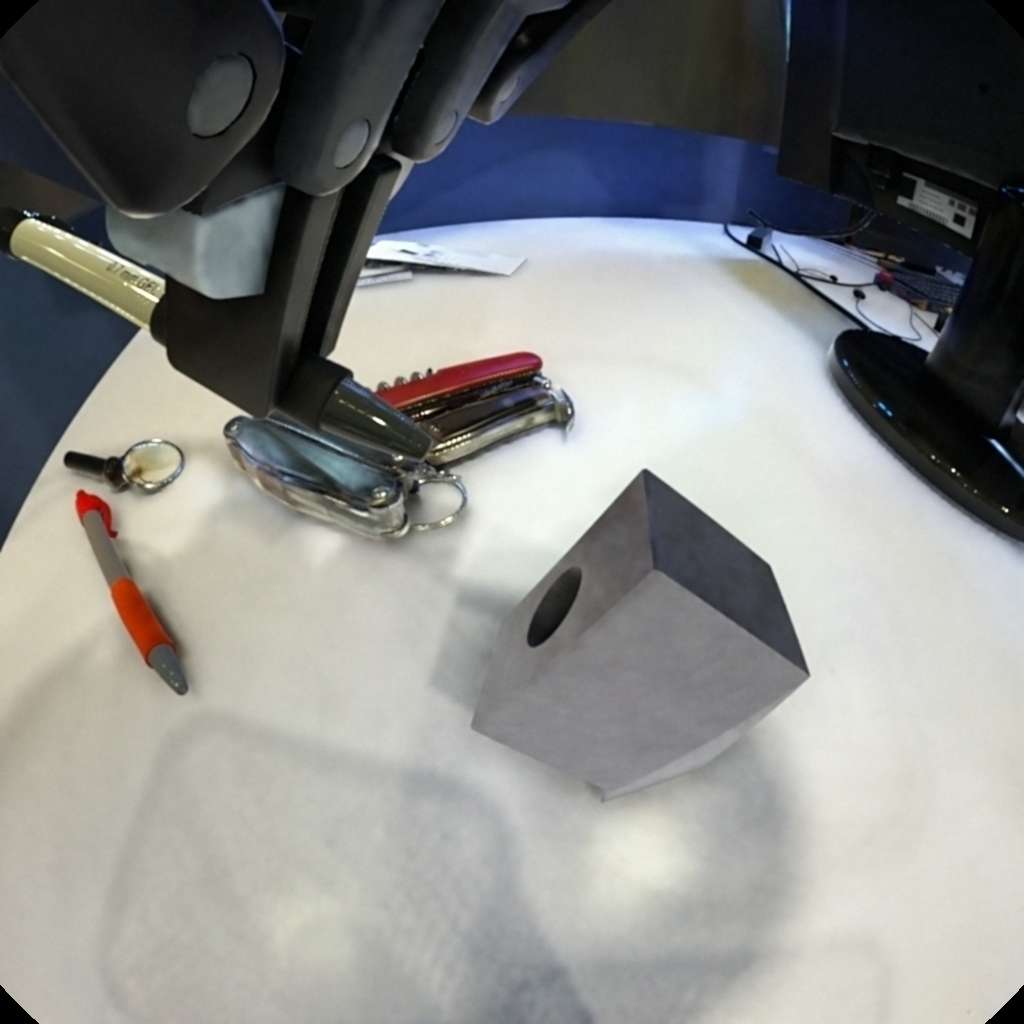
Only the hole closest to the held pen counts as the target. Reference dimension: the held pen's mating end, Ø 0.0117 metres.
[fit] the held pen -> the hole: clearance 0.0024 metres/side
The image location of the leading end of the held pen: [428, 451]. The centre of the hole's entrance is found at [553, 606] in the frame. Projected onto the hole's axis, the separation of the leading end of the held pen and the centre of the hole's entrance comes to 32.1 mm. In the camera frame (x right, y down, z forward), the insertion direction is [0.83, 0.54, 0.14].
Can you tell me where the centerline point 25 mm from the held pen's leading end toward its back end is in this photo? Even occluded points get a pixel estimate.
[296, 381]

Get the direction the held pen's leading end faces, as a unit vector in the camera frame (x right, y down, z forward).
[0.87, 0.47, 0.15]

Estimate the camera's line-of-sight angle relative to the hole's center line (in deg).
72

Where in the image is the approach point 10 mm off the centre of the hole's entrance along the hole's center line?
[505, 577]

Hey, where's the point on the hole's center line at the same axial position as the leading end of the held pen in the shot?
[394, 507]

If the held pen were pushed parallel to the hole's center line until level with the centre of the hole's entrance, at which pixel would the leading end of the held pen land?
[593, 558]

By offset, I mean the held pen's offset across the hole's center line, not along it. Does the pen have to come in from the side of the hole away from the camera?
No

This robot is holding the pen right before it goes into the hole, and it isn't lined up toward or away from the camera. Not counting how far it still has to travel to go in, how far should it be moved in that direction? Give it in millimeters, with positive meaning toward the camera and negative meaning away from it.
-4.3 mm

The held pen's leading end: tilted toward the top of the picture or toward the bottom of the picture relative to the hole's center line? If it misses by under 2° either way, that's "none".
up

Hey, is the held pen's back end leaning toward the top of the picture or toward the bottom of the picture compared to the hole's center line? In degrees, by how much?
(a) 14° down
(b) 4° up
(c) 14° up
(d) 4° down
d

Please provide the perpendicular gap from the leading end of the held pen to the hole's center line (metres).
0.0113
